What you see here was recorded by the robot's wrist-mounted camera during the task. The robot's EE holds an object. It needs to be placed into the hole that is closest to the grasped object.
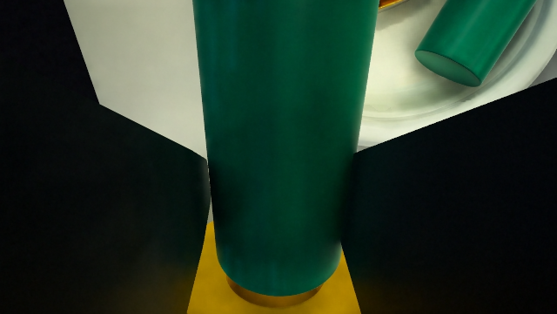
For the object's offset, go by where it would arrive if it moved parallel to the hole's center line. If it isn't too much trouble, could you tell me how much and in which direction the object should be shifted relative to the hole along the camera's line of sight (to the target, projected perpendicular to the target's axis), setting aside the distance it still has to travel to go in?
21 mm away from the camera
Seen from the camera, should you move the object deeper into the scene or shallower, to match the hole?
Deeper
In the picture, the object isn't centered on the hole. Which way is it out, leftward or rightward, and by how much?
Rightward, 1 mm
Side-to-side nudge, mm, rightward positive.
-1 mm
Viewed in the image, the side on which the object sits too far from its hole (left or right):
Right
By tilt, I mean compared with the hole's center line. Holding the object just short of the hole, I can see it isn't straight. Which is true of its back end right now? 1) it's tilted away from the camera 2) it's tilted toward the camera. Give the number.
2
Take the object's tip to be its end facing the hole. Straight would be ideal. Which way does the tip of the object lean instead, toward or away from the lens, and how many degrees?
Away from the lens, 5°
